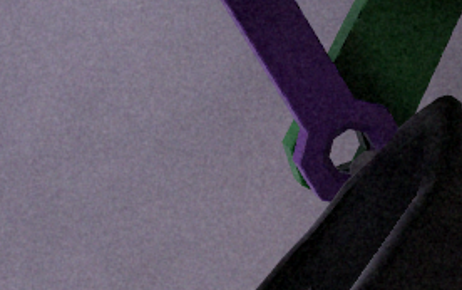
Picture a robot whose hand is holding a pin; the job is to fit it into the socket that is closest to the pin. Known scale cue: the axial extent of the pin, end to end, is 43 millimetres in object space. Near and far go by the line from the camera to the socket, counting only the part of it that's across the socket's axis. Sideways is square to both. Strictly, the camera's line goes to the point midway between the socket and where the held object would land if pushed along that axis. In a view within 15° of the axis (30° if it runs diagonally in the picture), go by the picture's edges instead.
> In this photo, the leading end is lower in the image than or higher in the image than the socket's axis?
Lower
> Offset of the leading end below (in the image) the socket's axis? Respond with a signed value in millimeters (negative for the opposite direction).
2.0
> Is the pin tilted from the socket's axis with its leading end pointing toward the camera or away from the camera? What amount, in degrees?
Hard to tell from this view: probably between 24.0 degrees toward and 10.0 degrees away. I'd look again from closer, or from another side.
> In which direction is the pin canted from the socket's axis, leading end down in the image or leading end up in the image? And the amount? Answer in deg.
Hard to tell from this view: somewhere between 14.0 degrees up and 19.0 degrees down. A closer look or another angle would help.
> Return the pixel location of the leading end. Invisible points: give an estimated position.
[355, 168]
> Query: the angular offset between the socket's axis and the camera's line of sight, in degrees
16.9 degrees
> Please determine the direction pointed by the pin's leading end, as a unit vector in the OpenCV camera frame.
[-0.56, -0.04, 0.83]
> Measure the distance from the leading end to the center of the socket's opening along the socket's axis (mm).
4.0 mm
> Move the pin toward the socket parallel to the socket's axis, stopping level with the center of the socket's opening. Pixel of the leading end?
[349, 164]
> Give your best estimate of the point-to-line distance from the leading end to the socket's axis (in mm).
2.0 mm
